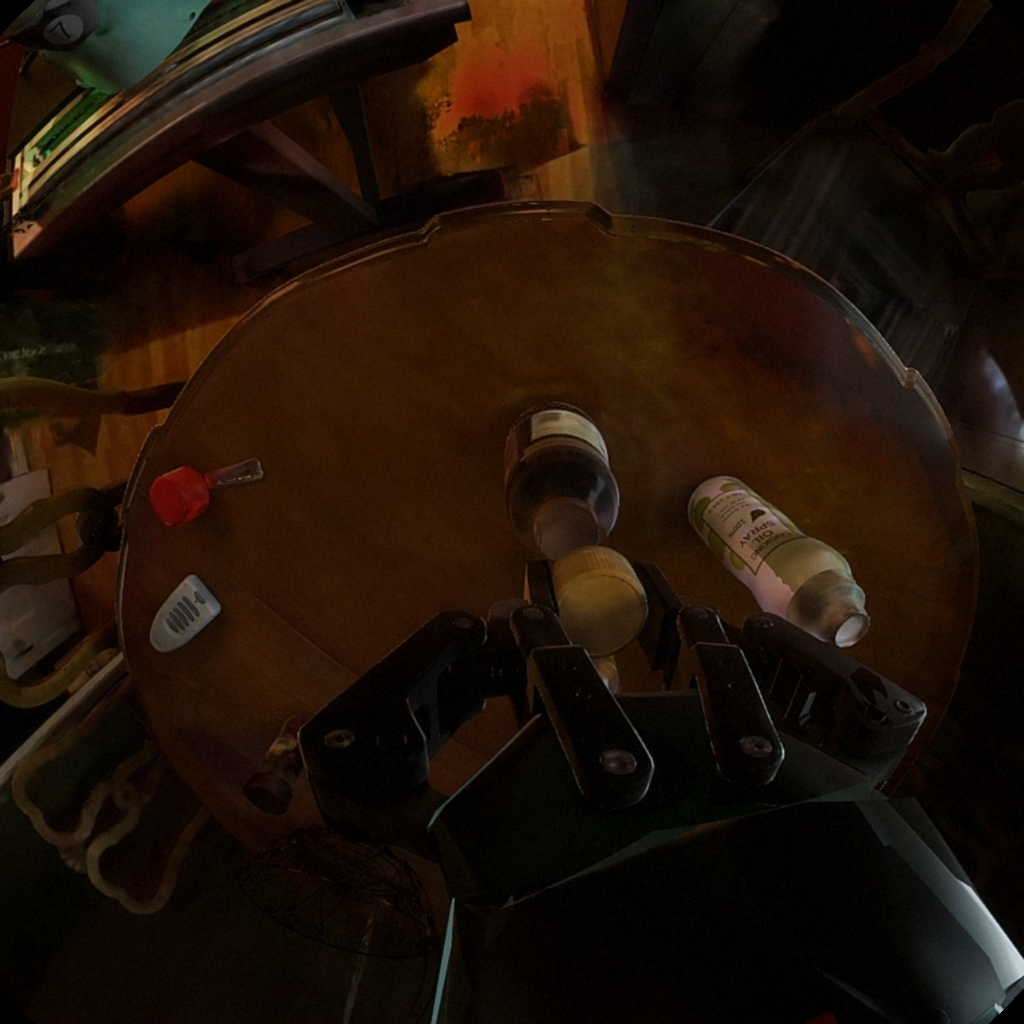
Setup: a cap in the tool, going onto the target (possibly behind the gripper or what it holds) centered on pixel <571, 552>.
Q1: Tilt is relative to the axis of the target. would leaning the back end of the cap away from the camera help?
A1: yes

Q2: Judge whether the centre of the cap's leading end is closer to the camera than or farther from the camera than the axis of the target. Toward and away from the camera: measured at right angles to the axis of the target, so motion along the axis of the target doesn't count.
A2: farther

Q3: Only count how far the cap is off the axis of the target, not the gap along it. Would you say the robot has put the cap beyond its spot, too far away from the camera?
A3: Yes

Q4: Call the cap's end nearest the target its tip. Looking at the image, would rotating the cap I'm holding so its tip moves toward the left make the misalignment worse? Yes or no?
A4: Yes

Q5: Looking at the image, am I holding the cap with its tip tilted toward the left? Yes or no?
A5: Yes

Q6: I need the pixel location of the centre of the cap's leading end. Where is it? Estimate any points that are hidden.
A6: (590,590)

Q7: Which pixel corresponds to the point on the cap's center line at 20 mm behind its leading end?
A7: (599,617)

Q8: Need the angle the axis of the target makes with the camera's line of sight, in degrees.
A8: 24°

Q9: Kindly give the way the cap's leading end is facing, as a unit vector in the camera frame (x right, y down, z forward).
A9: [0.00, -0.27, 0.96]

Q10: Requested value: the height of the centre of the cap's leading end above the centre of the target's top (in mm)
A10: 12.3 mm

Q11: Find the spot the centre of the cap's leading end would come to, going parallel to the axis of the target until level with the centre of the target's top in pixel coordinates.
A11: (586,575)
